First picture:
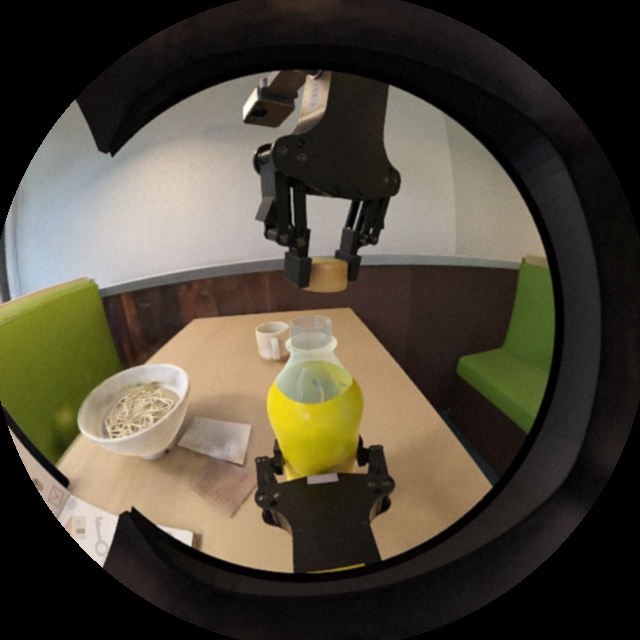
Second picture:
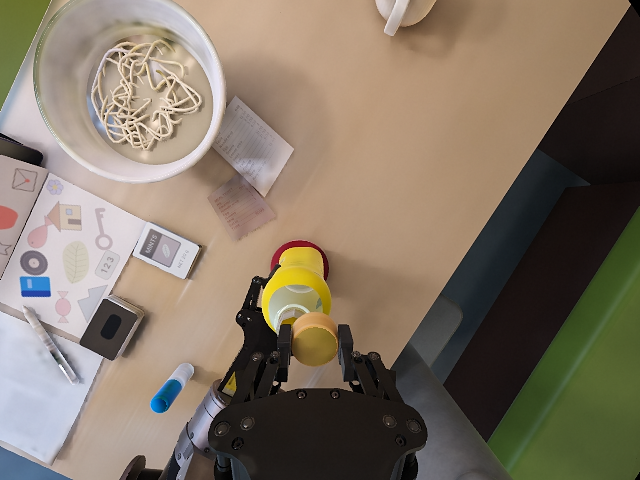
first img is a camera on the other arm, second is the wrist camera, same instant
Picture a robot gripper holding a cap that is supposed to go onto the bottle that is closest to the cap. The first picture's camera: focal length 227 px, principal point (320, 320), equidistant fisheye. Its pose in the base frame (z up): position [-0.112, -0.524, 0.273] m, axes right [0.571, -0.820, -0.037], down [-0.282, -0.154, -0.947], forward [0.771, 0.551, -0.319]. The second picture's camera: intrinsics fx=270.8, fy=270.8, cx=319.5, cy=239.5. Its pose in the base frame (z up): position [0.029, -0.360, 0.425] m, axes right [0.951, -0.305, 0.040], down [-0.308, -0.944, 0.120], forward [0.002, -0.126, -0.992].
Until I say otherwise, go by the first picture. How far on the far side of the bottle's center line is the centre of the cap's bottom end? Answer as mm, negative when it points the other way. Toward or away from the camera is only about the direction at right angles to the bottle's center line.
+15.7

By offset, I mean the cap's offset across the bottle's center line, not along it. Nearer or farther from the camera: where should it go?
nearer

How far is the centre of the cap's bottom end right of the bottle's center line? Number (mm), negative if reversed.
+8.3

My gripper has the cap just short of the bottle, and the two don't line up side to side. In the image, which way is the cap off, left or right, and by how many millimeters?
Right, 8.3 mm

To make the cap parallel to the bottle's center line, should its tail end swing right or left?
left

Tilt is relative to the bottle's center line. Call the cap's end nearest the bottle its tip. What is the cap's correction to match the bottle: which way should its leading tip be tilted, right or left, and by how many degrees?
Right, 4 degrees

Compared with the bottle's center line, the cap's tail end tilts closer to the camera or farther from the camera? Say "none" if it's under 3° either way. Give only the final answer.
closer
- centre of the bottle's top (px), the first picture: (310, 321)
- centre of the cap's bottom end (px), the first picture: (322, 285)
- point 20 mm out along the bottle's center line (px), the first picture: (308, 288)
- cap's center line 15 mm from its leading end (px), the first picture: (323, 262)
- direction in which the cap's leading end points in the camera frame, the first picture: [-0.04, 0.92, 0.40]
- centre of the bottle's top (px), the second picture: (292, 331)
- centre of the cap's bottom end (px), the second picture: (314, 332)
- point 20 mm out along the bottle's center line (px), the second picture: (291, 344)
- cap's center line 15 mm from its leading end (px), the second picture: (315, 345)
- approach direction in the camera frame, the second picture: [-0.04, -0.12, 0.99]
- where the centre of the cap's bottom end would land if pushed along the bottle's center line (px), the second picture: (313, 321)
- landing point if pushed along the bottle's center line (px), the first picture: (323, 313)
